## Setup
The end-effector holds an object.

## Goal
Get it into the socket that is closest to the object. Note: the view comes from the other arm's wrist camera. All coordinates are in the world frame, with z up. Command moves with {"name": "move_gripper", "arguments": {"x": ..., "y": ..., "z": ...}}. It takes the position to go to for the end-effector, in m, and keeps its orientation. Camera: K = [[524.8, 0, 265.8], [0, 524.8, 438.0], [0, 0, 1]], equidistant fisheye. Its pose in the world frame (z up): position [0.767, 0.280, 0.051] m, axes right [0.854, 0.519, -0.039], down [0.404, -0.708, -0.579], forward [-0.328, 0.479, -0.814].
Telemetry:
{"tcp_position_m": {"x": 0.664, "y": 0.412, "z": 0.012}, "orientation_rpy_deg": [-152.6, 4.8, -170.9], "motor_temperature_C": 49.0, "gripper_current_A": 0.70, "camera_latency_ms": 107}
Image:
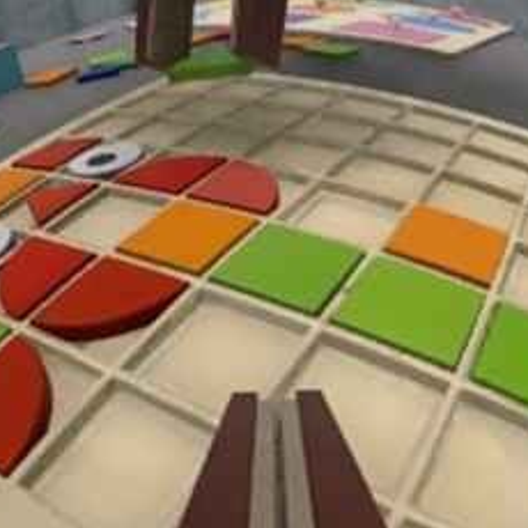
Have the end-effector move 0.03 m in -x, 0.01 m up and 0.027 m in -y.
{"name": "move_gripper", "arguments": {"x": 0.634, "y": 0.385, "z": 0.022}}
